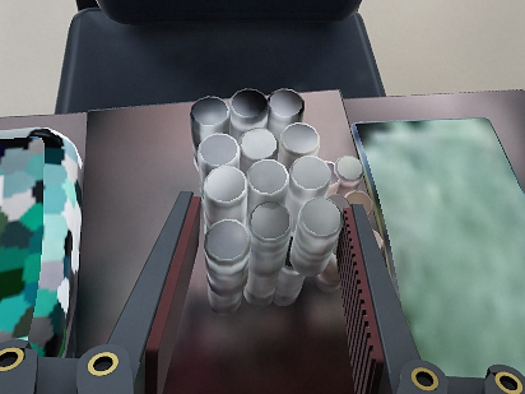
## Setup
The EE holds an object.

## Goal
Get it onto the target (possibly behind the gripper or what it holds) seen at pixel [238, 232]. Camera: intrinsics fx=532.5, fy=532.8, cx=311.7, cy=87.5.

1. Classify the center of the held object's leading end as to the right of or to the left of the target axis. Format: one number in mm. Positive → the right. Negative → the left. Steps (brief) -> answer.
Lower end at x=258, y=208, target at x=238, y=232
Gap along the axis ≈ 48.2 mm
Pushed straight on, it lands at x=253, y=251
Its miss has a component of 16.6 px to the right
Scale that way ≈ 1.95 px/mm
Offset = 16.6 / 1.95 = 8.5 mm
=> 8.5
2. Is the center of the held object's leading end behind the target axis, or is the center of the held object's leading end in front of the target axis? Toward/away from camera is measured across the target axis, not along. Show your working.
Lower end at x=258, y=208, target at x=238, y=232
Gap along the axis ≈ 48.2 mm
Pushed straight on, it lands at x=253, y=251
Its miss has a component of 18.0 px toward the viewer
Scale that way ≈ 1.87 px/mm
Offset = 18.0 / 1.87 = 9.6 mm
=> in front
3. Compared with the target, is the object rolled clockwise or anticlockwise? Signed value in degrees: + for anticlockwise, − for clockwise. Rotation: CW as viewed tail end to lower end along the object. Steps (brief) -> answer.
Across its lower end, its midline runs from x=200, y=218 to x=314, y=200
Matched to the target, that would run from x=200, y=216 to x=314, y=201
So it's rolled about 1° anticlockwise
=> 1
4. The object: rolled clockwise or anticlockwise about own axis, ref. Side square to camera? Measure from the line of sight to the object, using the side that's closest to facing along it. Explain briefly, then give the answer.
Across its lower end, its midline runs from x=200, y=218 to x=314, y=200
Square to the camera, that would run from x=200, y=204 to x=316, y=213
So it's rolled about 14° anticlockwise
=> anticlockwise
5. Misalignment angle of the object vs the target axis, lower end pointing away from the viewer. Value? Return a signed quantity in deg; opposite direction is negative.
1
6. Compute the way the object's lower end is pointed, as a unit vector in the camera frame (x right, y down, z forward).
[-0.12, 0.62, 0.77]
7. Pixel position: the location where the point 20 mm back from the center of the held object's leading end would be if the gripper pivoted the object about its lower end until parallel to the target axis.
x=262, y=186
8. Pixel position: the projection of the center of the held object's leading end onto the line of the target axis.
x=241, y=187
